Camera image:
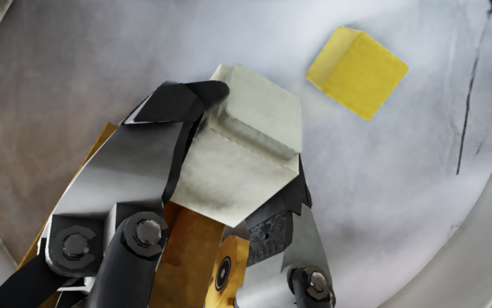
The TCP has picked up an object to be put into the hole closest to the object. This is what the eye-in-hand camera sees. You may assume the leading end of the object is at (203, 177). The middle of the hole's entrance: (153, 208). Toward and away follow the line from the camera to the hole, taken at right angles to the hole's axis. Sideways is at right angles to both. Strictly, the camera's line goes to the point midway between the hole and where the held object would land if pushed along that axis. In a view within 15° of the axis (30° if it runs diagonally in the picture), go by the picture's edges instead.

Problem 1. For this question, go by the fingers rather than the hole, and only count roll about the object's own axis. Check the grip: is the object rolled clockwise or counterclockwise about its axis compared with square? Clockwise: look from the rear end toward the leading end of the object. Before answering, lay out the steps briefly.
Across its leading end, its midline runs from (164, 159) to (239, 193)
Square in the fingers, that would run from (163, 164) to (239, 188)
So it's rolled about 9° clockwise
So: clockwise
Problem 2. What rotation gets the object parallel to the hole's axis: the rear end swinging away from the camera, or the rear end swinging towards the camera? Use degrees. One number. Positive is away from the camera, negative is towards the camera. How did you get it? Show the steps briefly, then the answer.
If it were straight, the object would be seen about 37° from end-on
It's seen about 43° from end-on
Its rear end leans 43 - 37 = 6° away from the camera, so its leading end points towards the camera
So: -6
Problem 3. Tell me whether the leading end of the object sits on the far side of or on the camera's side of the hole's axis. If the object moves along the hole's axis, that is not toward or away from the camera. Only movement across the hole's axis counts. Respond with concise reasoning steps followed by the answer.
Leading end at (203, 177), hole at (153, 208)
Gap along the axis ≈ 18.6 mm
Pushed straight in, it lands at (181, 195)
Its miss has a component of 29.8 px away from the camera
Scale that way ≈ 2.28 px/mm
Offset = 29.8 / 2.28 = 13.1 mm
So: far side
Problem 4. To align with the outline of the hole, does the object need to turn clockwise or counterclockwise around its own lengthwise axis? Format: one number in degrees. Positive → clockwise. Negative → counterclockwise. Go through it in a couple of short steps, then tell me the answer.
Across its leading end, its midline runs from (164, 159) to (239, 193)
Matched to the hole, that would run from (165, 157) to (238, 195)
So it's rolled about 3° counterclockwise
So: 3
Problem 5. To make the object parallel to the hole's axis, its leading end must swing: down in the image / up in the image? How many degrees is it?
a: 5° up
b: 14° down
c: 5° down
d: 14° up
a
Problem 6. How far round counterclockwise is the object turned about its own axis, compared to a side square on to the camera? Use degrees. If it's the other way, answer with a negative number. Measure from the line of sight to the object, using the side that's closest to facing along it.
22
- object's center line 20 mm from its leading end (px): (231, 146)
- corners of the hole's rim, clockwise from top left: (130, 153), (203, 192), (178, 268), (91, 229)
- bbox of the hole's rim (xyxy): [91, 153, 203, 268]
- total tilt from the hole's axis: 8°
